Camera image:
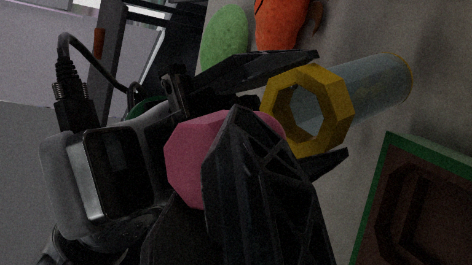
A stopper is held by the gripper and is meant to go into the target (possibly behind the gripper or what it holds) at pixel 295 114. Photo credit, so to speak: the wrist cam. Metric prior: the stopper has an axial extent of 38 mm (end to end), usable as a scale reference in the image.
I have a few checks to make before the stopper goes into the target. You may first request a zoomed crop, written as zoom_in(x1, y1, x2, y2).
zoom_in(160, 30, 380, 250)
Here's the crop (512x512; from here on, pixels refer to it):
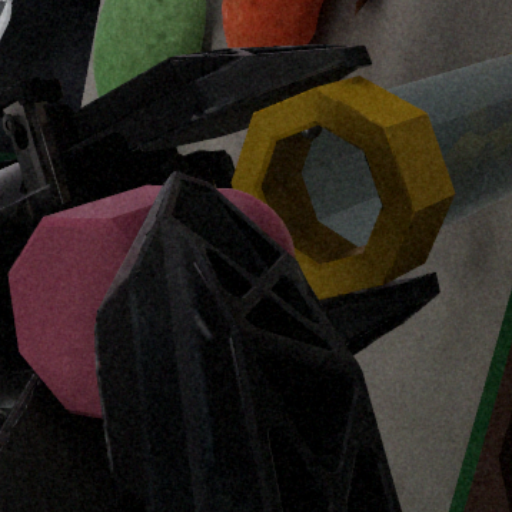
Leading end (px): (243, 253)
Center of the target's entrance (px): (316, 197)
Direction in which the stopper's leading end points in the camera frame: [0.59, -0.22, 0.78]
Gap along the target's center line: 25.3 mm
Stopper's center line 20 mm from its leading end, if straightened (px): (157, 289)
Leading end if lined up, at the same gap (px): (224, 232)
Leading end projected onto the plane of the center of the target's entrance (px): (335, 215)

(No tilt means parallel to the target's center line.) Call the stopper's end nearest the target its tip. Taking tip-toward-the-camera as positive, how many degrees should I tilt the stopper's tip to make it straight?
6 degrees

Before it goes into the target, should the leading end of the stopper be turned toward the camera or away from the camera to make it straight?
toward

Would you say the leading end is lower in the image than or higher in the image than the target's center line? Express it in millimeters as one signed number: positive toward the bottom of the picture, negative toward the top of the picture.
4.1

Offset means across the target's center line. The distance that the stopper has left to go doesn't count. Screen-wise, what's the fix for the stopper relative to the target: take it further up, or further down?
Take it further up on the screen.

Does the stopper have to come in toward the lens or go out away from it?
out

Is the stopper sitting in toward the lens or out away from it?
in
